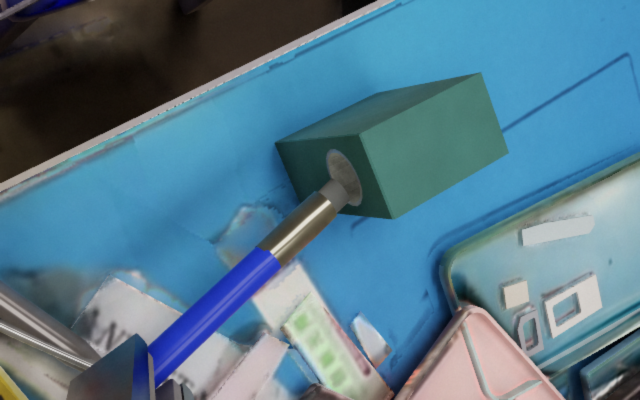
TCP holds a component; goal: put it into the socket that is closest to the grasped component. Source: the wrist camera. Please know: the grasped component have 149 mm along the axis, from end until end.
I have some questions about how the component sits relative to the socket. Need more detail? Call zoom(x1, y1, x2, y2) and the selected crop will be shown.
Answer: zoom(230, 110, 400, 280)
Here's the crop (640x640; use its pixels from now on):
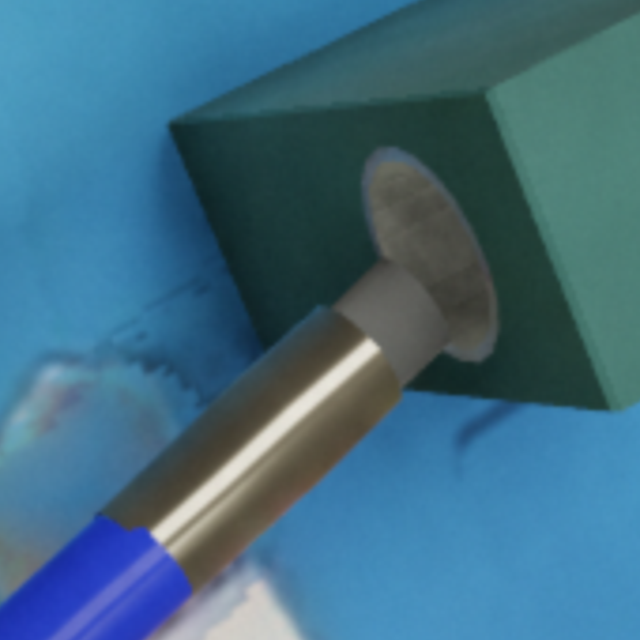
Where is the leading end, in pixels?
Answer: [414, 301]
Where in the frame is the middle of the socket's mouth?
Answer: [428, 255]
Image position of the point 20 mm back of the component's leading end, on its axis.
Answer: [220, 484]
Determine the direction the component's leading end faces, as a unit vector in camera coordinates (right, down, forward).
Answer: [0.69, -0.64, 0.33]
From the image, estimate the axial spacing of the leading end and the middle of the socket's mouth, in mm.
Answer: 3.0
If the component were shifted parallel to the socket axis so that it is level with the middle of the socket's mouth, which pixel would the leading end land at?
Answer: [447, 284]
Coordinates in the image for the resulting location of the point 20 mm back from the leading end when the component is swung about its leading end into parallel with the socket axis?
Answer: [184, 426]
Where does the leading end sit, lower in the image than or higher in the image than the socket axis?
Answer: lower
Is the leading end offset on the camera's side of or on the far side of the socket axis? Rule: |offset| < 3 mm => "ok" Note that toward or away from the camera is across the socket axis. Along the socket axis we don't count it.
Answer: ok
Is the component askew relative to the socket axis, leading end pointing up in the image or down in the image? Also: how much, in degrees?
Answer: 13.9 degrees up
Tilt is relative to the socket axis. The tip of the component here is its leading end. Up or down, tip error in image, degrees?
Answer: Up 13.9°
